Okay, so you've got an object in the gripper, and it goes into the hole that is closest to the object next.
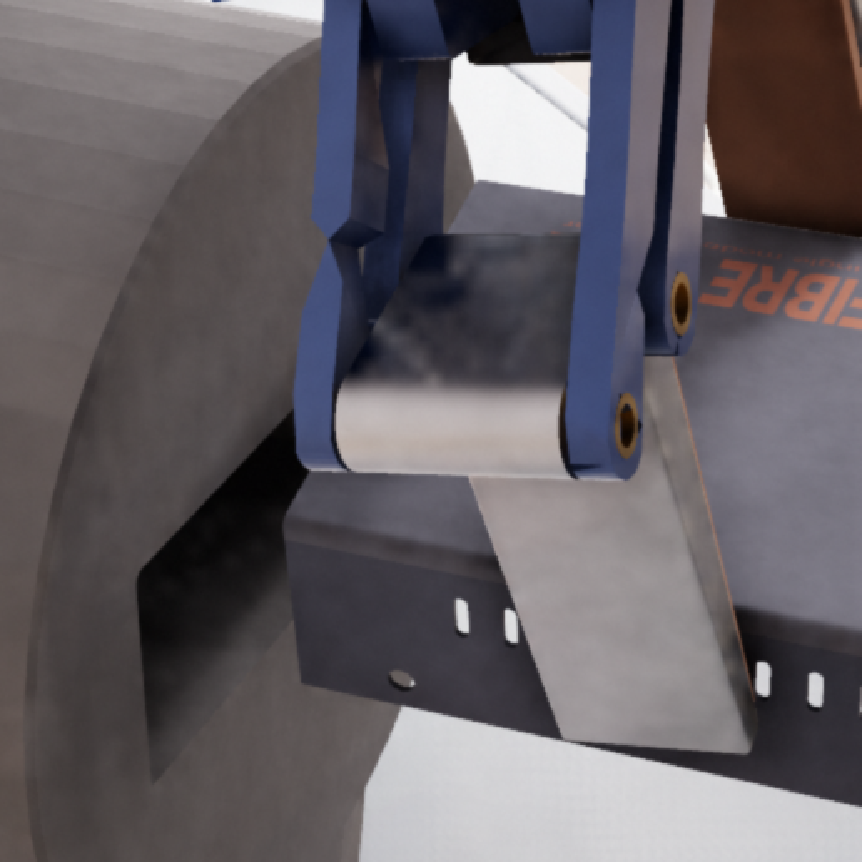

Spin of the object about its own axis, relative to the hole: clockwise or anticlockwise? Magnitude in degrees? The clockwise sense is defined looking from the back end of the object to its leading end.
anticlockwise, 8°
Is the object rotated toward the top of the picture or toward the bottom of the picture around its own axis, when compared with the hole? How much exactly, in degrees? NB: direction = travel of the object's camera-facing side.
down, 8°
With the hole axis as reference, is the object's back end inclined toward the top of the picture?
yes
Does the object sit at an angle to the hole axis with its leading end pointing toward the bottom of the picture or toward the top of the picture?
down
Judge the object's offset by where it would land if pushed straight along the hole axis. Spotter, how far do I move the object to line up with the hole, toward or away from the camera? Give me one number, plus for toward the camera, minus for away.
+1.3 mm
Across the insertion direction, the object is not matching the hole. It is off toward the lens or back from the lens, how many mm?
Back from the lens, 1.3 mm.
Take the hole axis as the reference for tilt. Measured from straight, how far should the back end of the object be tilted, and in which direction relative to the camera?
4°, toward the camera
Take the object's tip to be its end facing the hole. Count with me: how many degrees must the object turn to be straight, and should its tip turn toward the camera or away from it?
4 degrees, away from the camera.
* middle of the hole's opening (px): [291, 518]
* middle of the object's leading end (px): [394, 416]
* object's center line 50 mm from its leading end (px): [785, 489]
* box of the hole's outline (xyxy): [135, 279, 417, 787]
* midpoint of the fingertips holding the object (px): [766, 552]
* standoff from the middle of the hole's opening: 9.9 mm
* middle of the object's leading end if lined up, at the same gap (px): [361, 536]
